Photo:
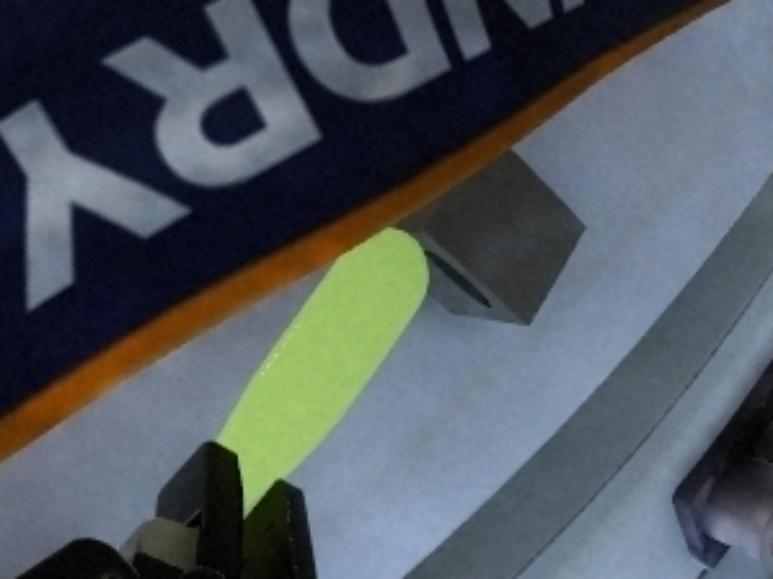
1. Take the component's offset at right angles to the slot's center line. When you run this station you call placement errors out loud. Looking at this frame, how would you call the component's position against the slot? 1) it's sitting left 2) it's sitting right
1

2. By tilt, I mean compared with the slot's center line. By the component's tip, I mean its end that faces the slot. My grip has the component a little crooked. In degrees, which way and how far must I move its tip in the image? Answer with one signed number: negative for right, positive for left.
2°

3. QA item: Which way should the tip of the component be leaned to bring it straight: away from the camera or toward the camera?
The tip should be leaned 4° away from the camera.

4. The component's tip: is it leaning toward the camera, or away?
toward

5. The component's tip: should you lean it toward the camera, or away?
away

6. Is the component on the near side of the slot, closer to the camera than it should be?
Yes

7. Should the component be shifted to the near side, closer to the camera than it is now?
No

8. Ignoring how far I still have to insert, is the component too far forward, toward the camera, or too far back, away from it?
It's too far forward.
